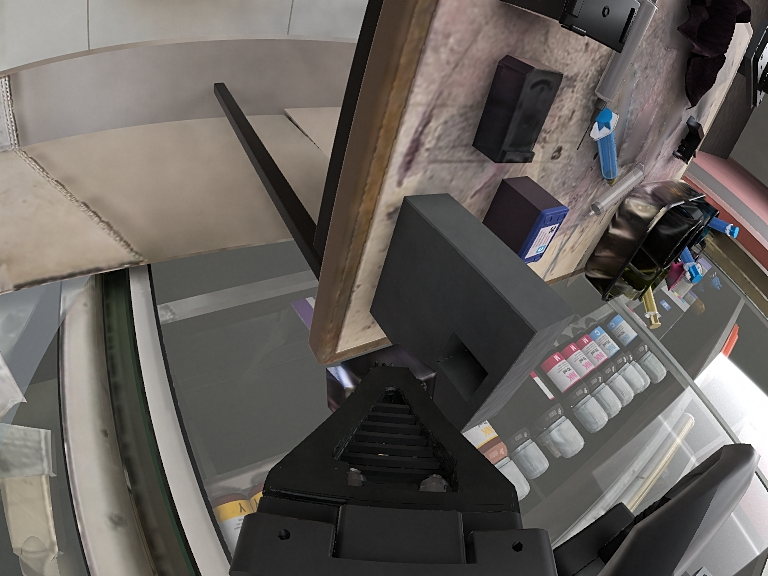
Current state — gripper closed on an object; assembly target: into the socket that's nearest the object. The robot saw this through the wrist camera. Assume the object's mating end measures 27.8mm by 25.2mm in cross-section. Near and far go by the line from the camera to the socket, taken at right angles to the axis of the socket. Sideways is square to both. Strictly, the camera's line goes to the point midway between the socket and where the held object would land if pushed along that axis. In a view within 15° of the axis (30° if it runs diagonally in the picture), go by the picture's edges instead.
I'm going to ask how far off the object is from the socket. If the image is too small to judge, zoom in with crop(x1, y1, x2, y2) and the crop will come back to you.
crop(370, 250, 550, 430)
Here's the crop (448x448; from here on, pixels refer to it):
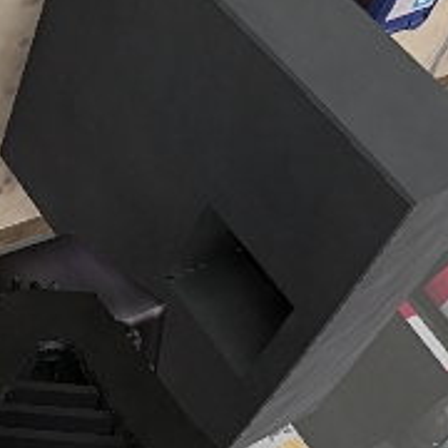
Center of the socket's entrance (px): (225, 292)
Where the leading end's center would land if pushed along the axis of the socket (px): (228, 273)
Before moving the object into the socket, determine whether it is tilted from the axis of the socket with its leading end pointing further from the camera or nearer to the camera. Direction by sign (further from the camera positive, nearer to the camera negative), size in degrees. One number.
1
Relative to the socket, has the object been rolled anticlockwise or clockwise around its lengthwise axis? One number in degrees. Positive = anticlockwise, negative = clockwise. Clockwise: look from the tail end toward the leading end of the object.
21
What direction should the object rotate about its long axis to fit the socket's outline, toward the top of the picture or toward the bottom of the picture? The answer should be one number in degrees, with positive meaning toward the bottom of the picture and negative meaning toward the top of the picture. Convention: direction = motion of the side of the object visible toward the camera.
21
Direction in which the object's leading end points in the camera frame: [0.82, -0.19, 0.54]
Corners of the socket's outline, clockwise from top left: (207, 201), (294, 307), (242, 380), (165, 279)
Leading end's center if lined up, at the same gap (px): (109, 341)
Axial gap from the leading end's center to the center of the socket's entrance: 29.7 mm
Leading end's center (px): (111, 320)
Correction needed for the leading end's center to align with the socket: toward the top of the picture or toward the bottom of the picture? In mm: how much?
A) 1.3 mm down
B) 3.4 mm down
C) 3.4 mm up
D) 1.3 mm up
B
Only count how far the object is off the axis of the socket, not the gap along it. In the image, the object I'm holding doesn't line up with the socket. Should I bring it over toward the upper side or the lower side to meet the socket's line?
lower
